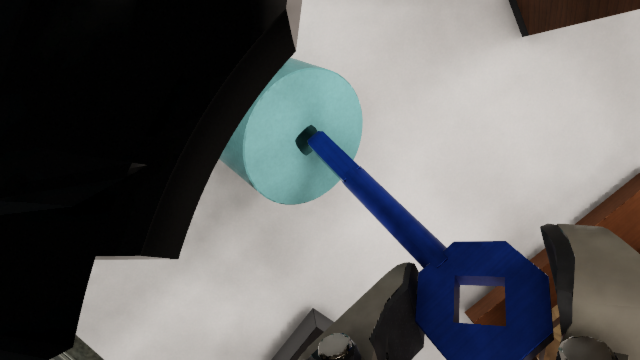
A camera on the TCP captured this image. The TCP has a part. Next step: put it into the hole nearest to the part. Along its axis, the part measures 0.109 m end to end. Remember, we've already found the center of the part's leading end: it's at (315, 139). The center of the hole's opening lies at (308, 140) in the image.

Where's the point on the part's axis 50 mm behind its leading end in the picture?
(388, 211)

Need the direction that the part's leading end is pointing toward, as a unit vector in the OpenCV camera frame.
[-0.50, -0.55, 0.67]

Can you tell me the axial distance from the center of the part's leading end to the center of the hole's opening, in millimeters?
3 mm

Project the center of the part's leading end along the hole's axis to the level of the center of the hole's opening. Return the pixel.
(311, 137)

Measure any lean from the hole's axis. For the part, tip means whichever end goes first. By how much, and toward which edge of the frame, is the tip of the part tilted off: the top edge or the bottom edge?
11.4° toward the top edge

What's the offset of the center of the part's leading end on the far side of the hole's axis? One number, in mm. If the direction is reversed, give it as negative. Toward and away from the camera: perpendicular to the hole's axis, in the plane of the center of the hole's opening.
1
